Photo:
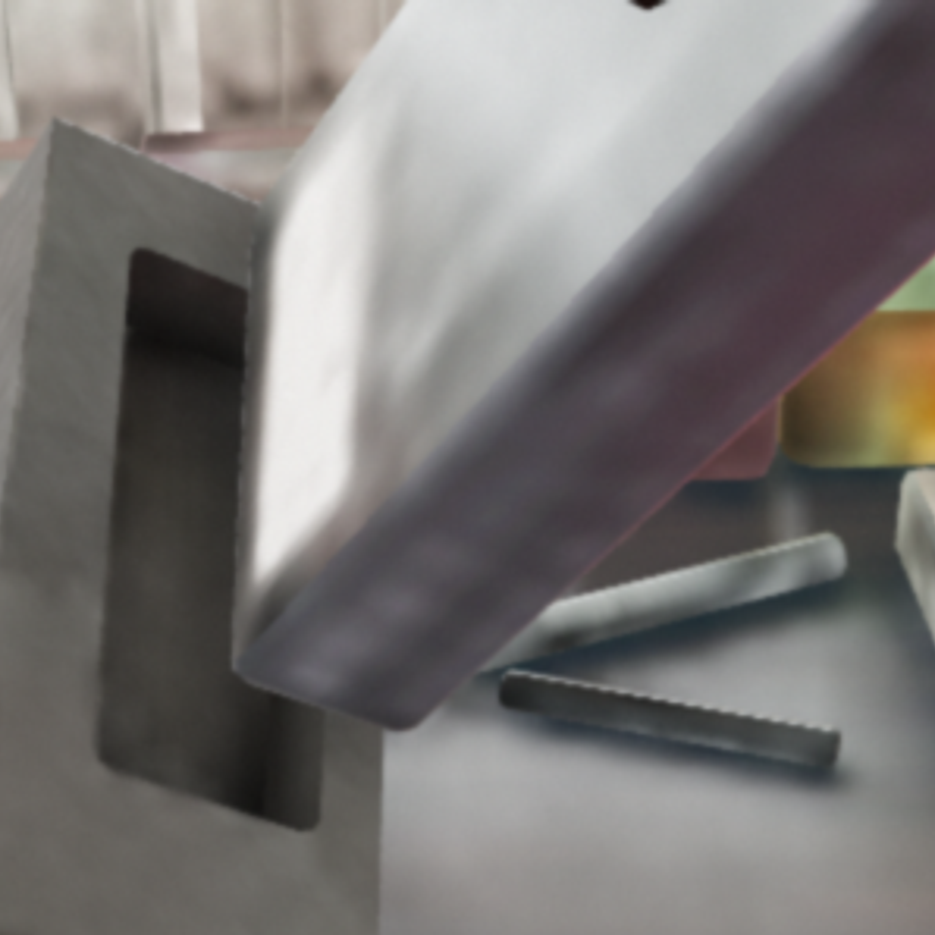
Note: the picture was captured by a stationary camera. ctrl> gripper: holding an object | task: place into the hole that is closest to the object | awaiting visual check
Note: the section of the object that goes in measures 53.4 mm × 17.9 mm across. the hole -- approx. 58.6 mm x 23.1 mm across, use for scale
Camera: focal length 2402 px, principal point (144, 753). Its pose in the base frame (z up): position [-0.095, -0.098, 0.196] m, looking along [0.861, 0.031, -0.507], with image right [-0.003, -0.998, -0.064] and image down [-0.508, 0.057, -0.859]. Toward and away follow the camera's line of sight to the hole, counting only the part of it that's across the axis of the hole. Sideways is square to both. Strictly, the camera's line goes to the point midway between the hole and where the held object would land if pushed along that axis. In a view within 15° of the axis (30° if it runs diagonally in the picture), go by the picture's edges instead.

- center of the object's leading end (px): (319, 467)
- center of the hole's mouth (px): (220, 523)
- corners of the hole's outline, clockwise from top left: (132, 242), (340, 327), (319, 837), (77, 758)
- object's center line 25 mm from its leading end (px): (470, 295)
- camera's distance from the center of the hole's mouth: 21.9 cm
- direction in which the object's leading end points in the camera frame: [-0.43, 0.46, 0.78]
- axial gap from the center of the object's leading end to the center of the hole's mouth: 10.1 mm
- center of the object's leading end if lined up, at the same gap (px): (275, 462)
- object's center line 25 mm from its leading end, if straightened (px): (476, 298)
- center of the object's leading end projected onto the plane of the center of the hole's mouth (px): (264, 527)
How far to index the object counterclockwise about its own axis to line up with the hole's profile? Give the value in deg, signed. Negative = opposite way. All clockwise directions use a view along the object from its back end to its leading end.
0
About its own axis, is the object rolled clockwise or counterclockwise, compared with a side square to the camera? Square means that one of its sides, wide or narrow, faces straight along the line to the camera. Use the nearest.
counterclockwise
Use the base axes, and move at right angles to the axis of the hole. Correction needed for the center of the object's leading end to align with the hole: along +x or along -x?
-x
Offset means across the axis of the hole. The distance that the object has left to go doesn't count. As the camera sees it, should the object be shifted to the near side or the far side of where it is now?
the near side
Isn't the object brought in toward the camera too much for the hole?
No
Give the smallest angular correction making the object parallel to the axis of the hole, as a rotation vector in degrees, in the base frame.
[1, 0, 1]
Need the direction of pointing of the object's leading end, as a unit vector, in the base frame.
[0.44, 0.47, -0.76]
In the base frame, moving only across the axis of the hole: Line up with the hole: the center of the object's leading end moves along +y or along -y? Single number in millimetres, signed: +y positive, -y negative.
4.0
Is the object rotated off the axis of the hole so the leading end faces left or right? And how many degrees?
1 degree right
